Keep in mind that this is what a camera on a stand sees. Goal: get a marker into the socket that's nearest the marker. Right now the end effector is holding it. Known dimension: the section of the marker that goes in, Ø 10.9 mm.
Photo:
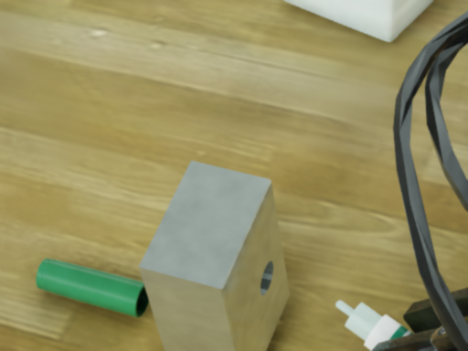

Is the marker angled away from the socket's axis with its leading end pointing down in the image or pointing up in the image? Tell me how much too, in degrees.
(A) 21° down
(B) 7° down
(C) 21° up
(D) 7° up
C
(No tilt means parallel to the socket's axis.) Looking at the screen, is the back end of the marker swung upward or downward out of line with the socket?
downward
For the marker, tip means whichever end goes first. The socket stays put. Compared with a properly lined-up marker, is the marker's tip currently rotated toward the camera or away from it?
The tip is rotated 3° toward the camera.
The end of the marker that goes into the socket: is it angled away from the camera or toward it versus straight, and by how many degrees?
Toward the camera, 3°
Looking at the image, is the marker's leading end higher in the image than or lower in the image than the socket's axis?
Lower
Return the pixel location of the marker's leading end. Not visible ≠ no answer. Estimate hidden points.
(336, 302)
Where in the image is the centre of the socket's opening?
(266, 278)
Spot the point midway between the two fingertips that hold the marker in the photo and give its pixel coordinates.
(409, 350)
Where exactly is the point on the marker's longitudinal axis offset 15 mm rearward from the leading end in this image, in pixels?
(369, 325)
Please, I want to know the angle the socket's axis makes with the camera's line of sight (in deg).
74
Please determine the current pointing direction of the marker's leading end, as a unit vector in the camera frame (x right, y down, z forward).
[-0.79, -0.56, 0.26]
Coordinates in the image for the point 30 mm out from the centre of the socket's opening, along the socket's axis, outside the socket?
(342, 297)
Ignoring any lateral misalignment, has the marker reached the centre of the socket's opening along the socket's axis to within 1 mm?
No
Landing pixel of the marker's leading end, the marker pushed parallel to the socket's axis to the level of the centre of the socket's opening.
(266, 283)
